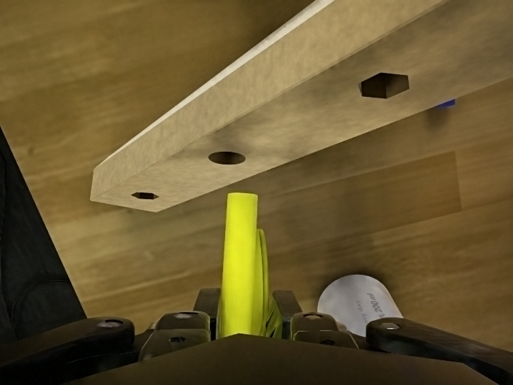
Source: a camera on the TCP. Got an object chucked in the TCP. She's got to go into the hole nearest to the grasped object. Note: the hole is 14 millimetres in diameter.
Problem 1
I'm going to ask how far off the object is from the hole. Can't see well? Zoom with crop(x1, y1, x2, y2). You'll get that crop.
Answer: crop(140, 80, 370, 310)
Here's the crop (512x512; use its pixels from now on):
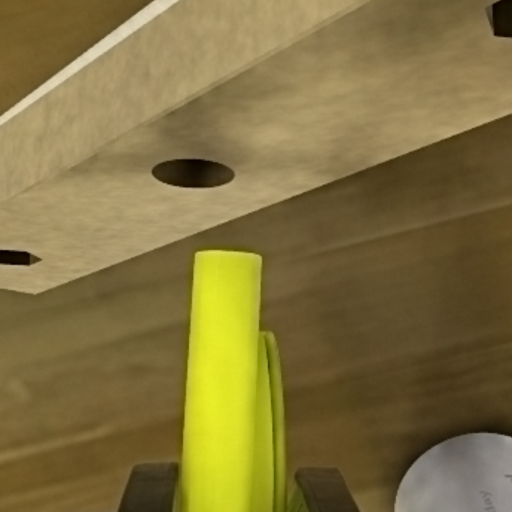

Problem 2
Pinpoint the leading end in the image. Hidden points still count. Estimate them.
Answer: (228,254)

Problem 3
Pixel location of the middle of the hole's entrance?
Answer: (193,174)

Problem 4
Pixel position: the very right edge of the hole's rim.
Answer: (235,175)

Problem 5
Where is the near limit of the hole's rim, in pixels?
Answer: (193,158)

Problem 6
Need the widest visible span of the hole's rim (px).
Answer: 83 px

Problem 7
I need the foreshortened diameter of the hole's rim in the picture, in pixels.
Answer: 29 px

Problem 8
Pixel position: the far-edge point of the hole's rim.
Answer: (193,188)

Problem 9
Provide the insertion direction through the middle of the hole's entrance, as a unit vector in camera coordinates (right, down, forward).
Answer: [0.02, -0.96, 0.28]

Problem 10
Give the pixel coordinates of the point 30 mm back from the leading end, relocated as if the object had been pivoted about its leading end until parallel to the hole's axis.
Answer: (222,444)

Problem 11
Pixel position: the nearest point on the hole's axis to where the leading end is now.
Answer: (189,260)

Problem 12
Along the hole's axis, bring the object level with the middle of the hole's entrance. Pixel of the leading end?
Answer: (230,166)

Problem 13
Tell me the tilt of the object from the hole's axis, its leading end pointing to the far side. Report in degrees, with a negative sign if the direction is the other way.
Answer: -10

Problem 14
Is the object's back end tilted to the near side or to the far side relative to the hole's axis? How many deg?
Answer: far side, 10 deg

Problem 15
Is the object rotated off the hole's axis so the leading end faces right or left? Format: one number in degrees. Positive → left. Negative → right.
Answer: -1

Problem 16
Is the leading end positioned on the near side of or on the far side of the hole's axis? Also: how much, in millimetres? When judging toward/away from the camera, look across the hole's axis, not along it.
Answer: near side, 4 mm

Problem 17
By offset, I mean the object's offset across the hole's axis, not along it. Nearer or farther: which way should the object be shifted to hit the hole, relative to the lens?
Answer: Farther
